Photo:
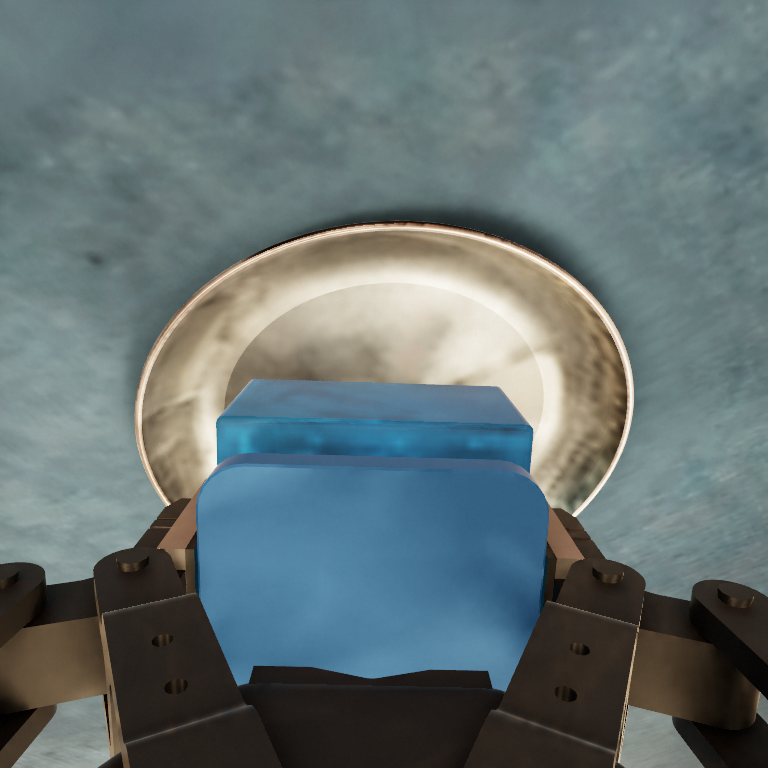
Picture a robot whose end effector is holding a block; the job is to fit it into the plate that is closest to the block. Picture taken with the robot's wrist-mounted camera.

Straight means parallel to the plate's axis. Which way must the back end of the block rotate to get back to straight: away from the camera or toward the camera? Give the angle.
Away from the camera, 26°

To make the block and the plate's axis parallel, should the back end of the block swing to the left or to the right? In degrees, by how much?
right, 1°

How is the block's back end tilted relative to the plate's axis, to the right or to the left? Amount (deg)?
left, 1°

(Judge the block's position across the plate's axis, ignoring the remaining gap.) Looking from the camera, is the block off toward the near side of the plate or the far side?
Near side

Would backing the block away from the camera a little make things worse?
No

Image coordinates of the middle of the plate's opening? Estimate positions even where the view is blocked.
[388, 451]

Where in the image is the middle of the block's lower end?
[372, 499]

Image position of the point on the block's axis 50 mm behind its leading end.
[370, 609]

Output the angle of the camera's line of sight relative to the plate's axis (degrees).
45°

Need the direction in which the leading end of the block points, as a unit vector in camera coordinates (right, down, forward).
[-0.01, -0.23, 0.97]

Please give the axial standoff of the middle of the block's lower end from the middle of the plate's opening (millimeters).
17.8 mm

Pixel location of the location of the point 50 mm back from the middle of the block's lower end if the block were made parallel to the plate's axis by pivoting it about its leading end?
[384, 692]

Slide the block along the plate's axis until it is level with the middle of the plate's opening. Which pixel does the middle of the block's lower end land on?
[369, 450]
